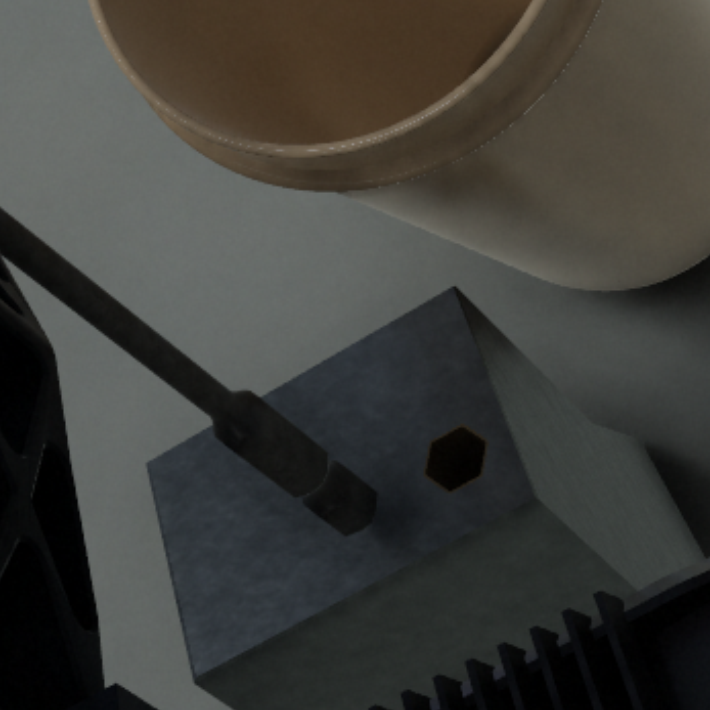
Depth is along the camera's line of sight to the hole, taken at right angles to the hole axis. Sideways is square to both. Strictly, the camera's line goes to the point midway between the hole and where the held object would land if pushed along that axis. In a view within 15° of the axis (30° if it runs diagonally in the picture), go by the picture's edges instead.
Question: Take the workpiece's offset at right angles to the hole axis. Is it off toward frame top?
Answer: No
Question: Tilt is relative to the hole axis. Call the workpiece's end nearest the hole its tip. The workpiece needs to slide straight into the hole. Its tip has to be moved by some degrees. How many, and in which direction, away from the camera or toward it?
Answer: 1.6 degrees, toward the camera.
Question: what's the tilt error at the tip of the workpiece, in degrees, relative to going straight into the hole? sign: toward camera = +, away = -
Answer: -1.6°
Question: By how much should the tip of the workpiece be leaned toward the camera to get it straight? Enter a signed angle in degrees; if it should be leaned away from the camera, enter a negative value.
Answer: 1.6°
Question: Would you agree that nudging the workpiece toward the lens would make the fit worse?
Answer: No
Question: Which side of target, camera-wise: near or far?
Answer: Far.
